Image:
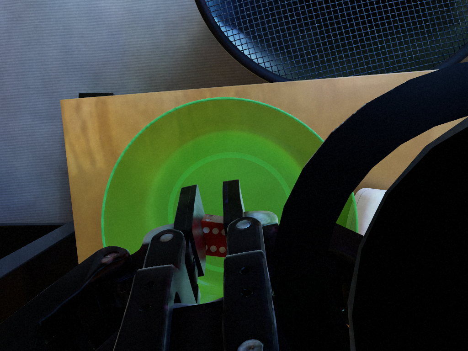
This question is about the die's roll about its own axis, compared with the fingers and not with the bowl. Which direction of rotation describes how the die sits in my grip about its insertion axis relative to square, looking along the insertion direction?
Clockwise
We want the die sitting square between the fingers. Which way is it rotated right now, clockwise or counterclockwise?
Right now it's rotated clockwise, by 17°.
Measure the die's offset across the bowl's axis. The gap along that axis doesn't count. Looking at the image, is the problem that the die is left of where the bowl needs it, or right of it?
It's left of it.
